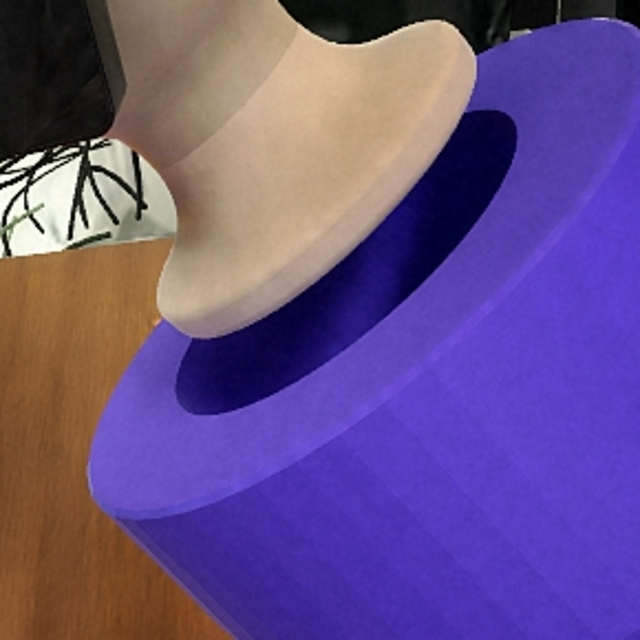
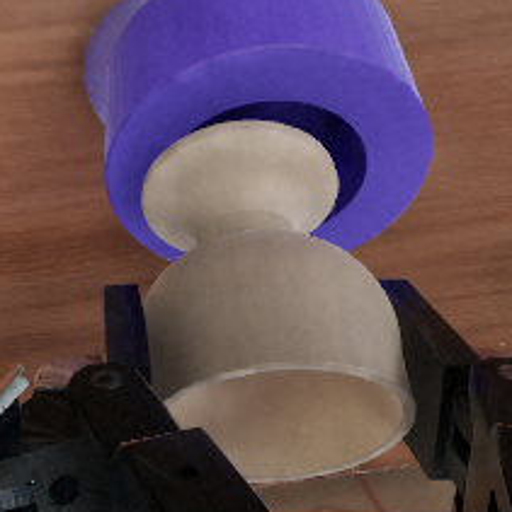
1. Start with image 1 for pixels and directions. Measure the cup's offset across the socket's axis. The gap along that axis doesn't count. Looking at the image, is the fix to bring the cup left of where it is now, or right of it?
The fix is to bring it left.

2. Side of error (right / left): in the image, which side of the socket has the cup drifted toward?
Right

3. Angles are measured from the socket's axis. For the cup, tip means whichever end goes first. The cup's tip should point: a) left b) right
a

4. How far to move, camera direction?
5.9 mm toward the camera.

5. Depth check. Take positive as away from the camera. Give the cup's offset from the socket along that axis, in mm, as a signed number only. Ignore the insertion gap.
+5.9
